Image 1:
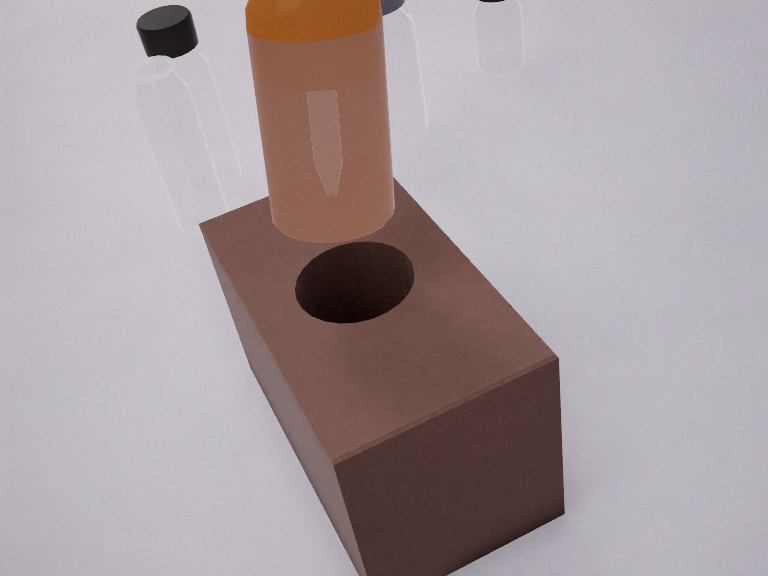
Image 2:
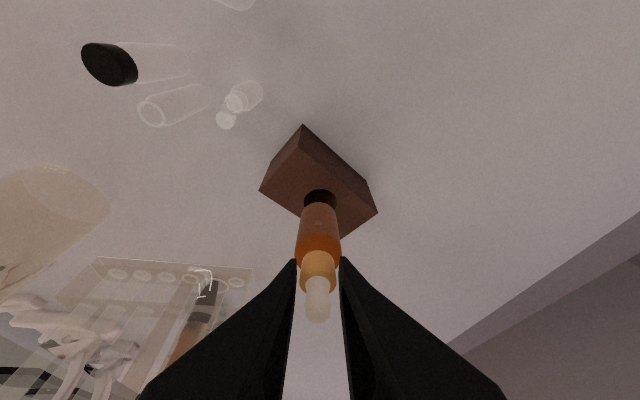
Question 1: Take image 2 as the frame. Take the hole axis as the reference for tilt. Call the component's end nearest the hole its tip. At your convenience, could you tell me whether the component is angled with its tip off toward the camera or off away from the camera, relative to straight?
Away
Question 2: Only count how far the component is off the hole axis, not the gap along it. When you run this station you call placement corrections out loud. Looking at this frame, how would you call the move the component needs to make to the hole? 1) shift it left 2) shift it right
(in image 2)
2
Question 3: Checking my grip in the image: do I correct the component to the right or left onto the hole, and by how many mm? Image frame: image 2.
Right, 1.7 mm
